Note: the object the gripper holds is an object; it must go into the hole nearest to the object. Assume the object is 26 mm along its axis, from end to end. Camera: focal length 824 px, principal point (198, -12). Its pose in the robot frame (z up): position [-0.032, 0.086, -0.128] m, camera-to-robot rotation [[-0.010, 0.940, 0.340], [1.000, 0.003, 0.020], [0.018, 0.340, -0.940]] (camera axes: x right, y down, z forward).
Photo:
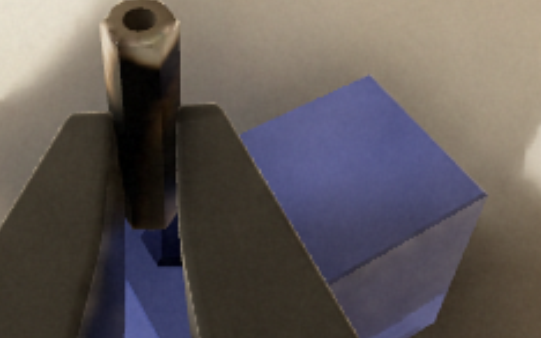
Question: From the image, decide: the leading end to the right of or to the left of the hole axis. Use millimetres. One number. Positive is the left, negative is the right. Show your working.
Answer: Leading end at (150, 207), hole at (178, 236)
Gap along the axis ≈ 8.7 mm
Pushed straight in, it lands at (151, 253)
Its miss has a component of 27.0 px to the left
Scale that way ≈ 9.23 px/mm
Offset = 27.0 / 9.23 = 2.9 mm
So: 2.9

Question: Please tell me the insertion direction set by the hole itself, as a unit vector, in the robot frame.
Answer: [0.93, 0.00, -0.37]

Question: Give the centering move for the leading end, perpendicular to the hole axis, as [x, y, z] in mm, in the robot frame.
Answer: [-0.8, 2.9, -1.9]

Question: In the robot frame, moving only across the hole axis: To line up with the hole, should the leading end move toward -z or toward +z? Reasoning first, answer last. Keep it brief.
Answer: Move to the right ≈ 2.9 mm, along [-0.01, 1.00, -0.03]
Move away from the viewer ≈ 2.0 mm, along [-0.37, -0.04, -0.93]
z: 2.9 × -0.03 + 2.0 × -0.93 = -1.9 mm
So: -z

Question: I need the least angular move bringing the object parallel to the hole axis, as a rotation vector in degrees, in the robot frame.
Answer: [0, 0, 0]

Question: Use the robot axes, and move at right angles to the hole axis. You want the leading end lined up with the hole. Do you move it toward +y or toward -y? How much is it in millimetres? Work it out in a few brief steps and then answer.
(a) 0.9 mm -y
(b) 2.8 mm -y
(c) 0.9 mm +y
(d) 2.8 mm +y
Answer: Move to the right ≈ 2.9 mm, along [-0.01, 1.00, -0.03]
Move away from the viewer ≈ 2.0 mm, along [-0.37, -0.04, -0.93]
y: 2.9 × 1.0 + 2.0 × -0.04 = 2.8 mm
So: d
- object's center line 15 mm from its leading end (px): (144, 110)
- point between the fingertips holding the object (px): (156, 126)
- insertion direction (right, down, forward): [-0.02, 0.75, 0.66]
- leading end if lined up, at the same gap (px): (178, 190)
